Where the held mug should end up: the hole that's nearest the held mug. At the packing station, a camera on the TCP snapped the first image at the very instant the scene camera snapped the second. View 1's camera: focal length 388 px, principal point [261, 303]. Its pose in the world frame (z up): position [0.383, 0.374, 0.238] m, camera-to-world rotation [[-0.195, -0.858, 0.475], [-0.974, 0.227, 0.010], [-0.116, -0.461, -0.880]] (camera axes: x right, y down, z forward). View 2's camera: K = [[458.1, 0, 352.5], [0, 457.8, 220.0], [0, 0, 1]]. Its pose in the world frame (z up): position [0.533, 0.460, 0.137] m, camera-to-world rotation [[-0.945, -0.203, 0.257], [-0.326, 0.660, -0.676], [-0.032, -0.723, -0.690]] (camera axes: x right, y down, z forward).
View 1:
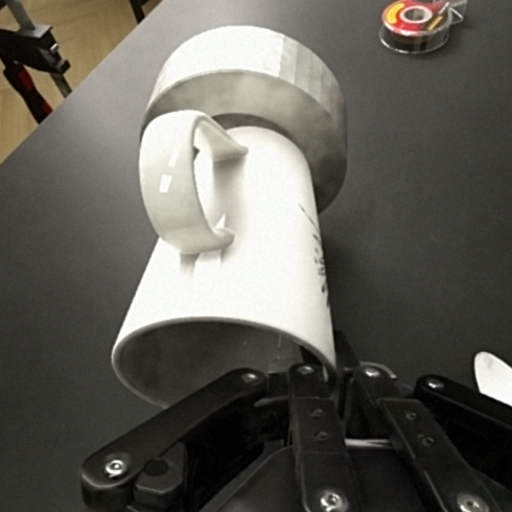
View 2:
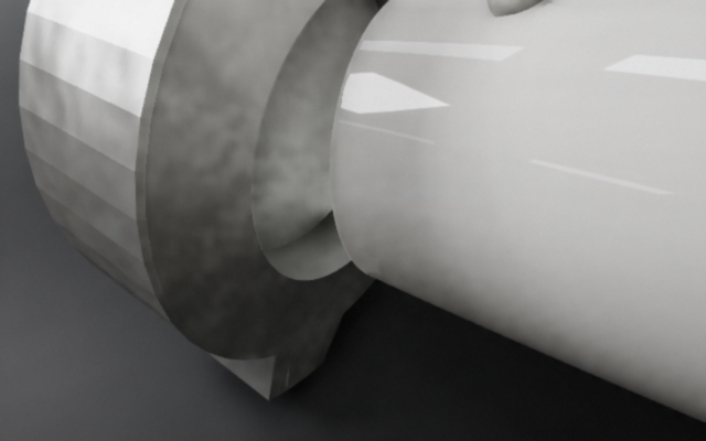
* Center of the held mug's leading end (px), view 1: [251, 182]
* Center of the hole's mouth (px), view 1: [243, 170]
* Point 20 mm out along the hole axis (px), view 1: [238, 195]
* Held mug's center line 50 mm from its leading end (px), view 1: [243, 242]
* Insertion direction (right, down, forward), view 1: [0.10, -0.89, 0.45]
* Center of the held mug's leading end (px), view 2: [412, 142]
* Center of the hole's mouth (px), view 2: [364, 141]
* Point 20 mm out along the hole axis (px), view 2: [435, 168]
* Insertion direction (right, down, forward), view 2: [-0.81, -0.39, 0.45]
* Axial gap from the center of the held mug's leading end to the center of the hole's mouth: 10.0 mm
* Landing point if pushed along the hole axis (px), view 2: [378, 130]
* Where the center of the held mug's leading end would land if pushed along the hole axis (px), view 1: [253, 170]
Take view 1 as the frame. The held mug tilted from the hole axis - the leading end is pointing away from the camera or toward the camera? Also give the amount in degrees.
Away, 11°
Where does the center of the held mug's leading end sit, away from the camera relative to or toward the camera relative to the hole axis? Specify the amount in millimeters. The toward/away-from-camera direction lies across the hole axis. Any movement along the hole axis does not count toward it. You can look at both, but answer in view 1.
Toward, 1.5 mm
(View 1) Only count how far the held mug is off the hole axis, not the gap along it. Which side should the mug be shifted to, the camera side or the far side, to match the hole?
The far side, 1.5 mm.
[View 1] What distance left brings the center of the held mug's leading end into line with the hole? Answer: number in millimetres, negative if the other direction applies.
6.2
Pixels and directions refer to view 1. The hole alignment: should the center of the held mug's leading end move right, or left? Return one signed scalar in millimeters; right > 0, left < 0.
-6.2
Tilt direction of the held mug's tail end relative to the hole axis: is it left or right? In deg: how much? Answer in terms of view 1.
0°
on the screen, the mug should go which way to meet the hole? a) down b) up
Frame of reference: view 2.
a
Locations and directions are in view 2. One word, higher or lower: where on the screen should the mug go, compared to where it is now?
lower
